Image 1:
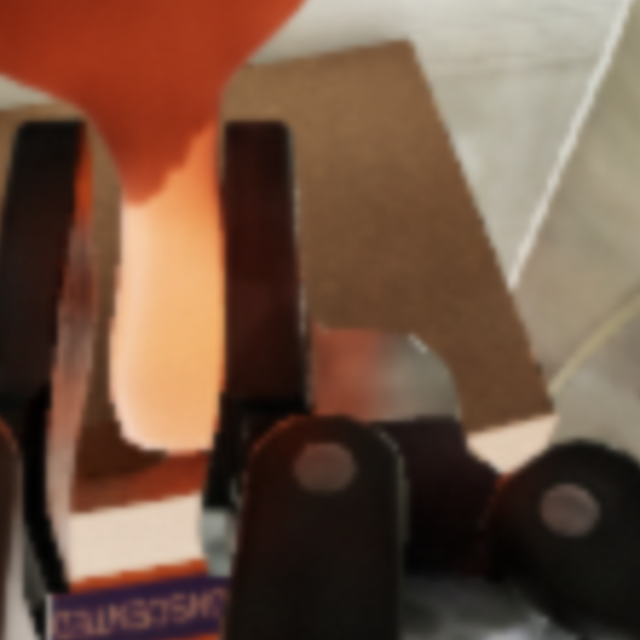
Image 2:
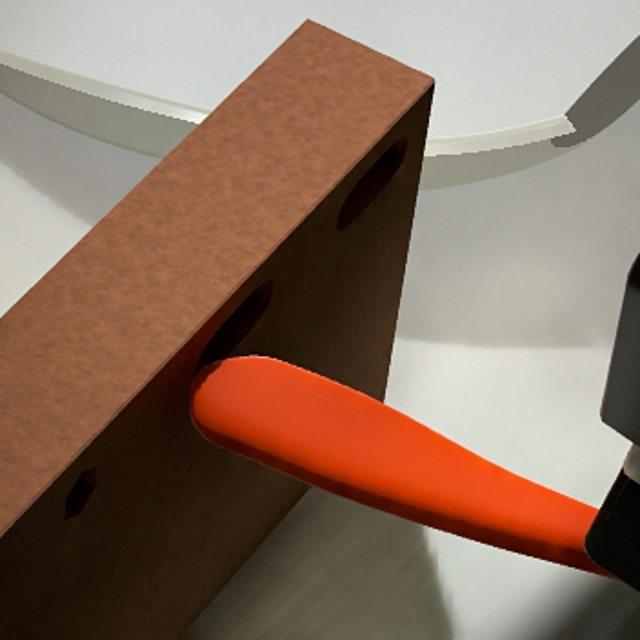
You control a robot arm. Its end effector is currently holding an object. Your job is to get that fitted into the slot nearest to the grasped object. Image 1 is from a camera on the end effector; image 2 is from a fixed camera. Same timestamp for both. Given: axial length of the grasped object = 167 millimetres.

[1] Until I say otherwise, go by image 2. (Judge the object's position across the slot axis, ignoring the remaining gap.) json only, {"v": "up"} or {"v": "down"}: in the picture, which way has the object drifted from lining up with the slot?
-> {"v": "down"}
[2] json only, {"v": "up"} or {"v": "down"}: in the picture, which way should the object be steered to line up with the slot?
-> {"v": "up"}
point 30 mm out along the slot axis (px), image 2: (374, 401)
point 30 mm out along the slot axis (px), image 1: (78, 368)
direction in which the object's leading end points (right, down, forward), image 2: [-0.88, -0.30, 0.37]
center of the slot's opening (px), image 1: (98, 451)
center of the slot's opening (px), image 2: (234, 329)
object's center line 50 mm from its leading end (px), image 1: (177, 323)
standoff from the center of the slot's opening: 2.7 mm
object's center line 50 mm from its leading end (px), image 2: (445, 473)
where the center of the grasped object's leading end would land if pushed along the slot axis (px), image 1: (194, 438)
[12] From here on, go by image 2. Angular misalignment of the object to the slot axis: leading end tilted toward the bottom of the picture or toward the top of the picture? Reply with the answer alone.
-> down
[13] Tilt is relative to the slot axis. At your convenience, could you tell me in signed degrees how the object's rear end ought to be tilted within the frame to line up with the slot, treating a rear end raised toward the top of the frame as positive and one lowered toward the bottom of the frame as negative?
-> -7°
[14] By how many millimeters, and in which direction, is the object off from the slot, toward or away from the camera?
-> 11.3 mm toward the camera
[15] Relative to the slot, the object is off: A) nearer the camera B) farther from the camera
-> A
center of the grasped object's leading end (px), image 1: (193, 432)
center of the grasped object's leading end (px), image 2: (198, 385)
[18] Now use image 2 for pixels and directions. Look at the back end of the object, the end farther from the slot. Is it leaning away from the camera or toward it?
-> Toward it
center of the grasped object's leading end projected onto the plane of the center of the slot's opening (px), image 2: (186, 378)
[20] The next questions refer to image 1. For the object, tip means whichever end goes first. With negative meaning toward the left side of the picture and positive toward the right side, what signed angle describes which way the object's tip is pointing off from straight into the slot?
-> +2°
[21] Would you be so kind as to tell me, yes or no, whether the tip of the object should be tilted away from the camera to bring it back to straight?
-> No
